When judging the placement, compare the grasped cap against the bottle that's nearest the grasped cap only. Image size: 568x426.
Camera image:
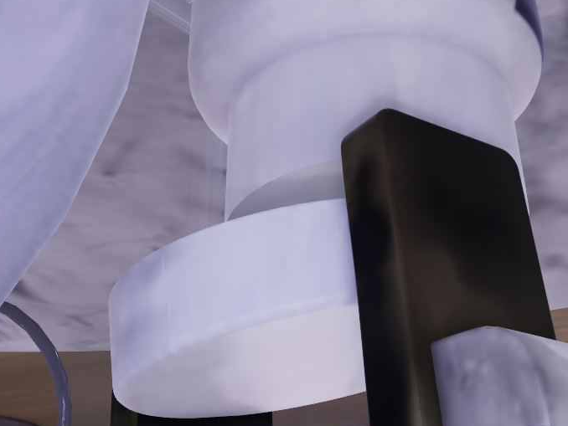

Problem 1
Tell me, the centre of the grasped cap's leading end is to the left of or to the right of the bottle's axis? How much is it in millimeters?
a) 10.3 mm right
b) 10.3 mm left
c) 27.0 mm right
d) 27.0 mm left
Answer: b
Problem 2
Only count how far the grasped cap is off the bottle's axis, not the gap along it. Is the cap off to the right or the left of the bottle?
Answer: It's off to the left.
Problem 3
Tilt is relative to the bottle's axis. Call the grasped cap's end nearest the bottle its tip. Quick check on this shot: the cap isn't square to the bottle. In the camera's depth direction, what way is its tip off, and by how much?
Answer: Toward the camera, 6°
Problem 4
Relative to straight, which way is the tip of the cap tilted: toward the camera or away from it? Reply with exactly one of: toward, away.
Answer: toward
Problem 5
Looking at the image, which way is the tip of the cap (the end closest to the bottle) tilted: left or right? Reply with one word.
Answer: left
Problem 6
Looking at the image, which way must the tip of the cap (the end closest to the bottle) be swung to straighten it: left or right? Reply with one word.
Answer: right
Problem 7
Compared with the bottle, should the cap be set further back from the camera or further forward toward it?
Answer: Further back
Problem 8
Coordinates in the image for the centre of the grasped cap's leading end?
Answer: [300, 274]
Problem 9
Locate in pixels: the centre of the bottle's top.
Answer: [378, 232]
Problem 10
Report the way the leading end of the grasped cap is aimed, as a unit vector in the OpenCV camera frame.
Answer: [-0.21, -0.84, 0.49]
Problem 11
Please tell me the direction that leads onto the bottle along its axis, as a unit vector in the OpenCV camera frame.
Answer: [-0.08, -0.80, 0.59]
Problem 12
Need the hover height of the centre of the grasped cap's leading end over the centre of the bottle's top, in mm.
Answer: 6.6
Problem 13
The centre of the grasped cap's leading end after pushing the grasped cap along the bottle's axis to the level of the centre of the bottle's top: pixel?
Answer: [299, 227]
